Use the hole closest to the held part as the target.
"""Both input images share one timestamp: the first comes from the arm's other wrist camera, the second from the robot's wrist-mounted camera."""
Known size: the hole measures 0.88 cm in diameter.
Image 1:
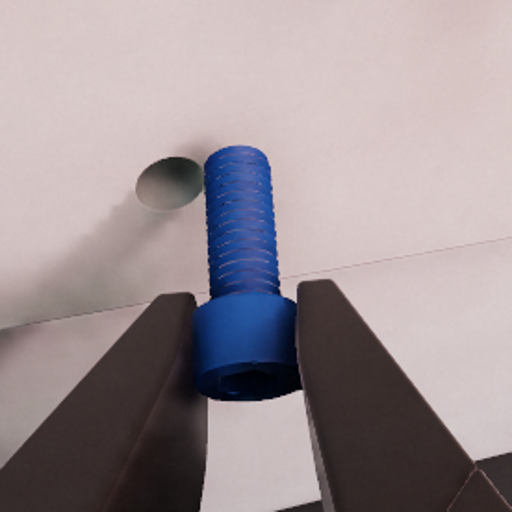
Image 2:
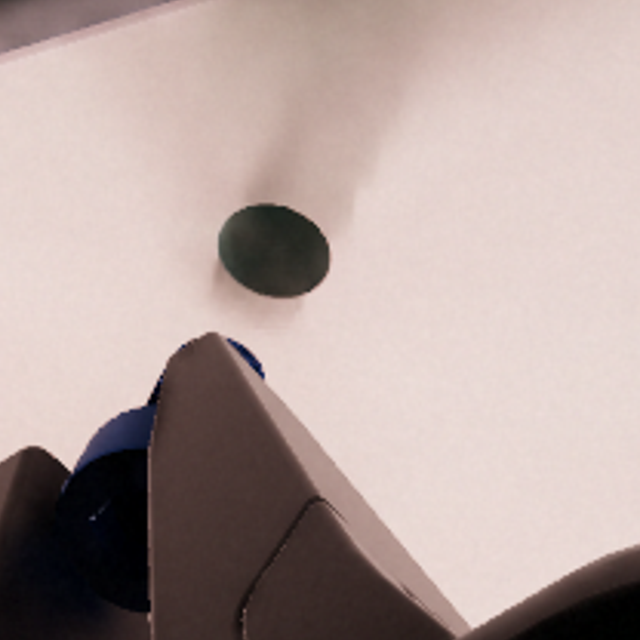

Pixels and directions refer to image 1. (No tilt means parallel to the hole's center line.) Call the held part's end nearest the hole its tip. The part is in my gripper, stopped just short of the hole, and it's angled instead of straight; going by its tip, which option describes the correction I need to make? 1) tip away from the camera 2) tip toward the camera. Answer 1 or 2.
1

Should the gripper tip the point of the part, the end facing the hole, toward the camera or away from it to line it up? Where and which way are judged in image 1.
Away from it

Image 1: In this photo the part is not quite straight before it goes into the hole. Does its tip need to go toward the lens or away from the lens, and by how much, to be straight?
Away from the lens, 11°

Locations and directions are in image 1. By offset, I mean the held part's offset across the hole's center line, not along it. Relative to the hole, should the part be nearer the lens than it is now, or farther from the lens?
Farther

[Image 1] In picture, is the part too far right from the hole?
Yes

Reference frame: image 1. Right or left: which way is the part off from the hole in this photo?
It's off to the right.

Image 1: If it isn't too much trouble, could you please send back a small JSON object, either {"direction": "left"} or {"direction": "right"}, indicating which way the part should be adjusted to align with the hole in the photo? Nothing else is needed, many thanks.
{"direction": "left"}

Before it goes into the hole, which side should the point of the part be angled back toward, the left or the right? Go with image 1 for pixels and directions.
It should be angled back toward the left.

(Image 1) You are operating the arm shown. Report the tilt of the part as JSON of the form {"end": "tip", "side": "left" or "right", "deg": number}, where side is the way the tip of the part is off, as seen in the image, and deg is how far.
{"end": "tip", "side": "right", "deg": 16}

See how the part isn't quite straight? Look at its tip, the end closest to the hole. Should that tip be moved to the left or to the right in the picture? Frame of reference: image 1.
Left
